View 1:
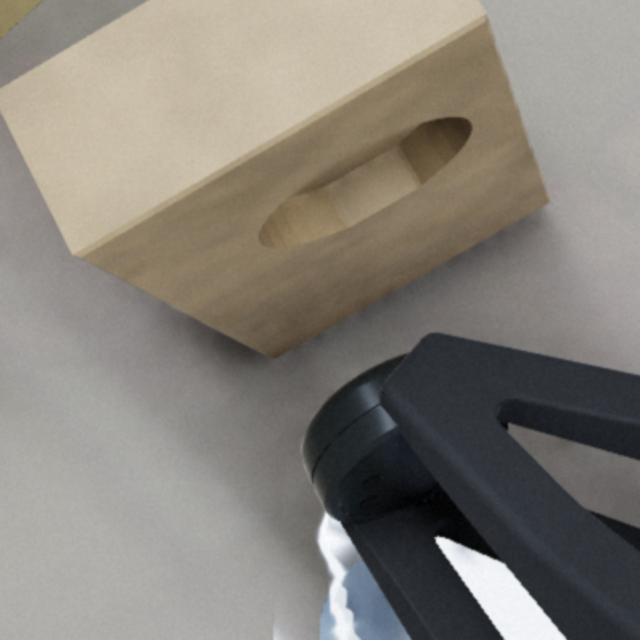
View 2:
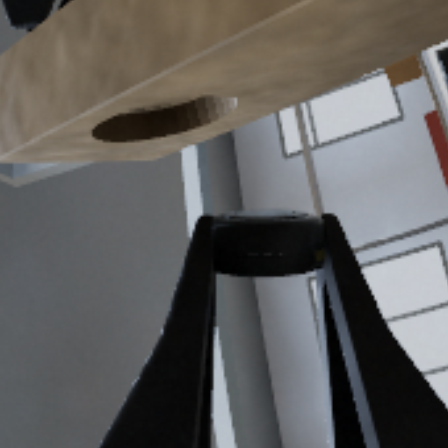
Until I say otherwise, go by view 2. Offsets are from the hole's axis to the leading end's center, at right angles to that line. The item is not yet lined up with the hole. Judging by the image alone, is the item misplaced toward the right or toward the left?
Toward the right
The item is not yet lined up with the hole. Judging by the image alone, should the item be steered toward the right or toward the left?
Toward the left
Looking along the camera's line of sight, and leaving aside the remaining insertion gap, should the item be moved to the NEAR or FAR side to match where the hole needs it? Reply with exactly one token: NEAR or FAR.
NEAR
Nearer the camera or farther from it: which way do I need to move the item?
Nearer the camera.
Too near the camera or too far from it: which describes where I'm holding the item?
Too far from it.
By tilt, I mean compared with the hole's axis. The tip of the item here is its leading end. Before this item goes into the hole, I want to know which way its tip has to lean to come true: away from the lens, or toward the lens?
Away from the lens
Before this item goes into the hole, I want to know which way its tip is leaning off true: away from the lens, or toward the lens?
Toward the lens
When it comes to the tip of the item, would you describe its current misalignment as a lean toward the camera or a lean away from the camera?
Toward
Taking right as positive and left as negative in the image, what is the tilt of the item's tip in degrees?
14°
